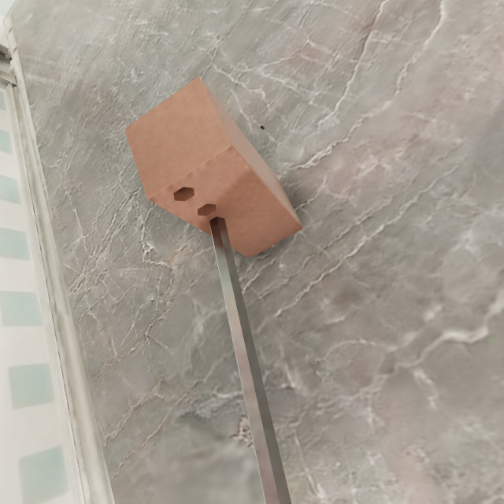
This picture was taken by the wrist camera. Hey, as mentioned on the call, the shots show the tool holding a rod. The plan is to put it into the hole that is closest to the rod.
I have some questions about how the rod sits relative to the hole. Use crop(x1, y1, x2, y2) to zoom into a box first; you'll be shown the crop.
crop(170, 170, 300, 300)
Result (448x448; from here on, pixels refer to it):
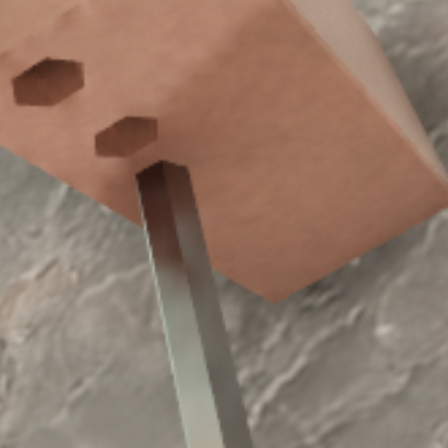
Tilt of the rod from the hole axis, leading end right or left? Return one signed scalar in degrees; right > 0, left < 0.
7
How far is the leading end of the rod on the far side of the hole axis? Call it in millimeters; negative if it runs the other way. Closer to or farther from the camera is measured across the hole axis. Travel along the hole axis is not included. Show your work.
Leading end at (162, 180), hole at (126, 137)
Gap along the axis ≈ 3.0 mm
Pushed straight in, it lands at (150, 152)
Its miss has a component of 23.2 px farther from the camera
Scale that way ≈ 5.95 px/mm
Offset = 23.2 / 5.95 = 3.9 mm
Answer: 3.9
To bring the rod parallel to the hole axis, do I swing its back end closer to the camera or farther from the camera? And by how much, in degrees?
15 deg farther
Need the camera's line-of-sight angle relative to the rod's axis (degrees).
47
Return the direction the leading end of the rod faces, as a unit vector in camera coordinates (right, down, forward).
[-0.21, -0.76, 0.61]
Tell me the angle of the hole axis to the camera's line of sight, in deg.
59
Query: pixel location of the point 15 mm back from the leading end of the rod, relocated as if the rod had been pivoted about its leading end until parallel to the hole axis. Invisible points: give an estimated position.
(223, 330)
